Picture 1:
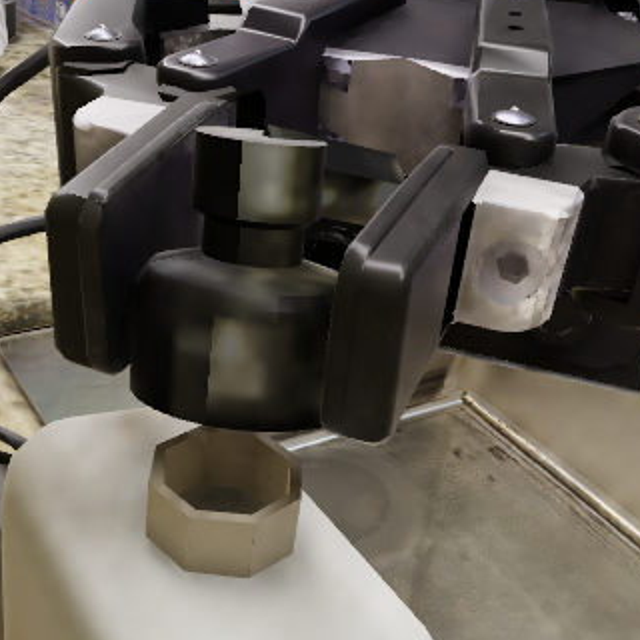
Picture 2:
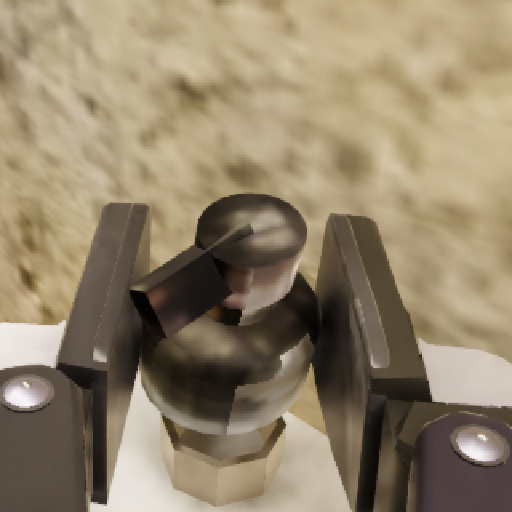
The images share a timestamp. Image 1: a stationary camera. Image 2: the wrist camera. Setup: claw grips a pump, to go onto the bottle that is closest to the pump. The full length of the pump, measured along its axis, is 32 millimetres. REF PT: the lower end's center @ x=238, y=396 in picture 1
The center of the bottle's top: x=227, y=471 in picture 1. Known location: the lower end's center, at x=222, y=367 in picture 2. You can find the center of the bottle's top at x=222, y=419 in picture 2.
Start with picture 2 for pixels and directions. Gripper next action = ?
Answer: Swing the pump's top 5.2° left and 10.6° farther from the camera, pivoting on its lower end. Then push it straight on.

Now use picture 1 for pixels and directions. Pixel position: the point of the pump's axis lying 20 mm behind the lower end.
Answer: x=253, y=229

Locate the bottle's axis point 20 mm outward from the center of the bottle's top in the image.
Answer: x=242, y=330

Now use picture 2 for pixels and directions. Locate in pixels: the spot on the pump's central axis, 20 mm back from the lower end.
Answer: x=240, y=281

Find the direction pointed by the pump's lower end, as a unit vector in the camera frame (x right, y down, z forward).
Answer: [-0.07, 0.68, 0.73]

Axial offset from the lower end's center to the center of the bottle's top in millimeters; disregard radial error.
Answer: 11.1 mm

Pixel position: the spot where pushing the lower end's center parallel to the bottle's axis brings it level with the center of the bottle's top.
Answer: x=220, y=419

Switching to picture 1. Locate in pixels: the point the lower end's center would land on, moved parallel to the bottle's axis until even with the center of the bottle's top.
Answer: x=230, y=471
